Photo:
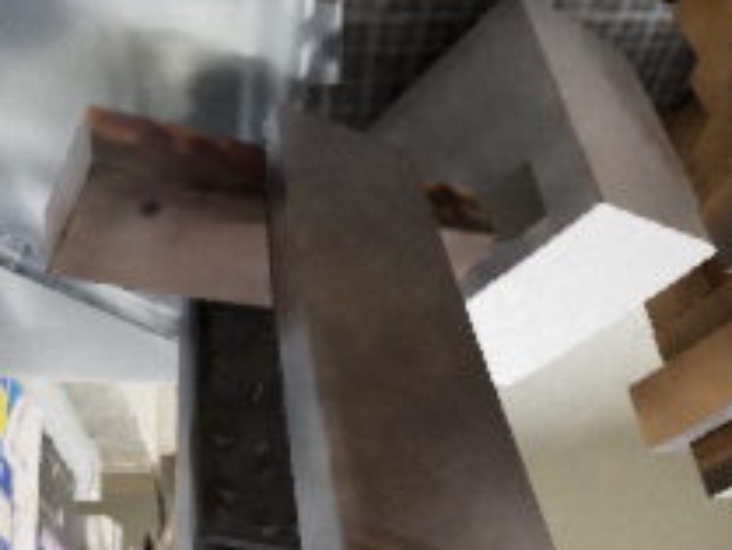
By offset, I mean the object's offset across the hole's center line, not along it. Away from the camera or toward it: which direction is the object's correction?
Away from the camera.
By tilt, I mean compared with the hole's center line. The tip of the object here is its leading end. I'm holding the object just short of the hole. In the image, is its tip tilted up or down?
Up
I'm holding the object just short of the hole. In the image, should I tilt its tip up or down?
Down
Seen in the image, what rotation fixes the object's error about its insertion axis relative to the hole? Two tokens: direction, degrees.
clockwise 11
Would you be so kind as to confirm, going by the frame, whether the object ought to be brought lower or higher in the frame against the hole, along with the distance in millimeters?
Higher, 8.6 mm
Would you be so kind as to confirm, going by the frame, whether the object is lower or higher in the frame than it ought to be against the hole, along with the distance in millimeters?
Lower, 8.6 mm
